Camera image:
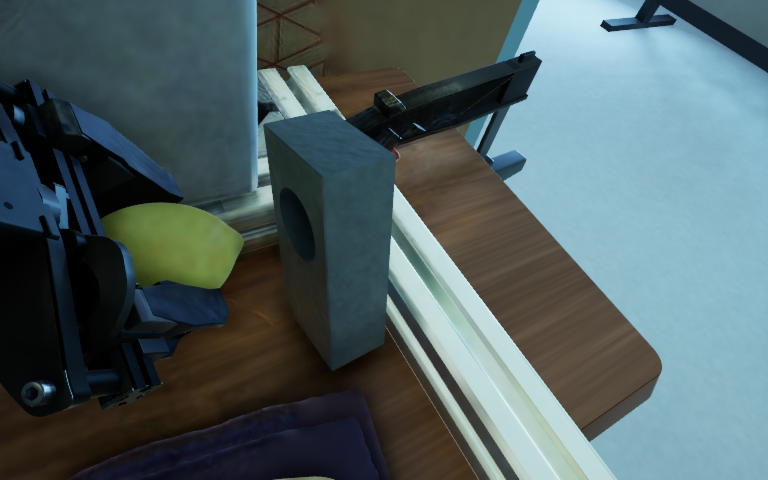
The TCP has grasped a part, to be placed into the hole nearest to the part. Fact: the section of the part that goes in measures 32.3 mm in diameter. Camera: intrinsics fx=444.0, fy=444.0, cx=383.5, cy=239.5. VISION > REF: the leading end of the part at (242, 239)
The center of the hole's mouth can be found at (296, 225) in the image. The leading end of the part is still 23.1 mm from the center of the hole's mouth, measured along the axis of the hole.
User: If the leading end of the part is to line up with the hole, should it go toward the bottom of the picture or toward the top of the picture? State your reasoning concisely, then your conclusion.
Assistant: Leading end at (242, 239), hole at (296, 225)
Gap along the axis ≈ 23.1 mm
Pushed straight in, it lands at (295, 222)
Its miss has a component of 4.0 px toward the top of the picture
Scale that way ≈ 2.35 px/mm
Offset = 4.0 / 2.35 = 1.7 mm
Final answer: down

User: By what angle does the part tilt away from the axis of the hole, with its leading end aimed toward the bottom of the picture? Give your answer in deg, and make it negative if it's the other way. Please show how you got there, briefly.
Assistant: Leading end at (242, 239)
30 mm back along its center line: (164, 258)
If it were straight, that would be at (164, 266)
The difference has a component of 7.1 px toward the top of the picture
At about 2.76 px/mm, that's 7.1 / 2.76 = 2.6 mm
Its back end leans asin(2.6 / 30) = 5° that way, so its leading end points toward the bottom of the picture
Final answer: +5

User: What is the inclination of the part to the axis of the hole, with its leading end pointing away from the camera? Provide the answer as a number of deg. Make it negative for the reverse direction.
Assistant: +11

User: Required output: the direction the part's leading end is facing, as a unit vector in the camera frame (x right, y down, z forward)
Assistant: [0.74, -0.23, 0.64]

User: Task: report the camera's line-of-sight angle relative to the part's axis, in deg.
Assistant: 67
